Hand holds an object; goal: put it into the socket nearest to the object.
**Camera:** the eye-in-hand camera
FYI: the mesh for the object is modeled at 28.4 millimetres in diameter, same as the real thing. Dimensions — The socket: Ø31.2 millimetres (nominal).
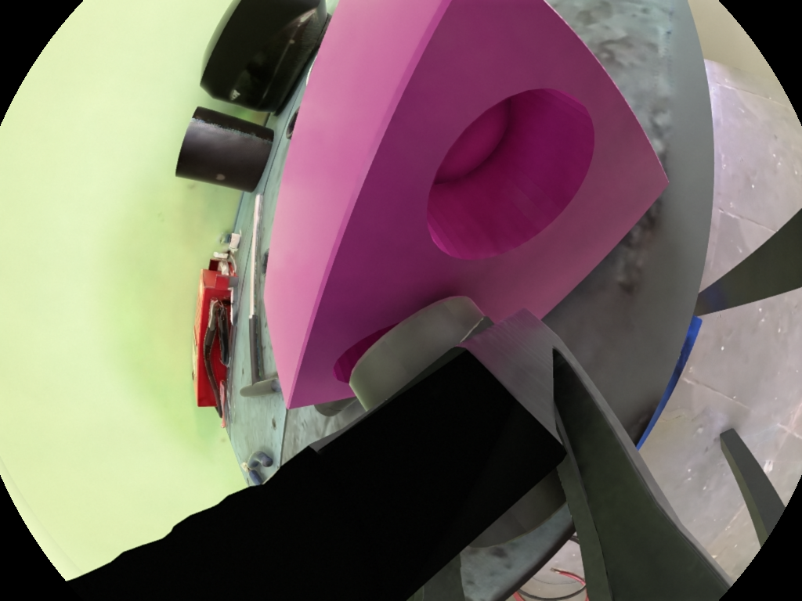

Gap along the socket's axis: 4.0 mm
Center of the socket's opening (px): (395, 354)
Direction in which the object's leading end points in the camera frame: [-0.56, -0.74, 0.37]
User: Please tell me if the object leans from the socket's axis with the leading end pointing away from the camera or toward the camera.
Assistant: Toward
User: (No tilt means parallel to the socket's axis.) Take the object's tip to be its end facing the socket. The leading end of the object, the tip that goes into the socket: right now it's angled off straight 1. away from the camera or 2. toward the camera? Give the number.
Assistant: 2
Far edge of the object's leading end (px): (413, 357)
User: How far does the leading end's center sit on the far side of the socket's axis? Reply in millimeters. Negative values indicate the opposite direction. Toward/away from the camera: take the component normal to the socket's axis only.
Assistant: -13.5
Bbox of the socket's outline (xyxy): [332, 315, 454, 383]
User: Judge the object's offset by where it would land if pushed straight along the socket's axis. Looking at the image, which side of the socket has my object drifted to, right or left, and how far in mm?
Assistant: Right, 3.9 mm
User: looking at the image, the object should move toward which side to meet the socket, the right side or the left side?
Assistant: the left side
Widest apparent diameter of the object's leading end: 148 px
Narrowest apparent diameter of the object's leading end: 38 px
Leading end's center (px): (410, 342)
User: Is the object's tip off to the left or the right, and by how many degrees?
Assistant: The left, 11°
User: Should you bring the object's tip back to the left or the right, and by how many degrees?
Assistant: The right, 11°
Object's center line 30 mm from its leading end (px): (503, 466)
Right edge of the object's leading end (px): (467, 301)
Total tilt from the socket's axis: 13°
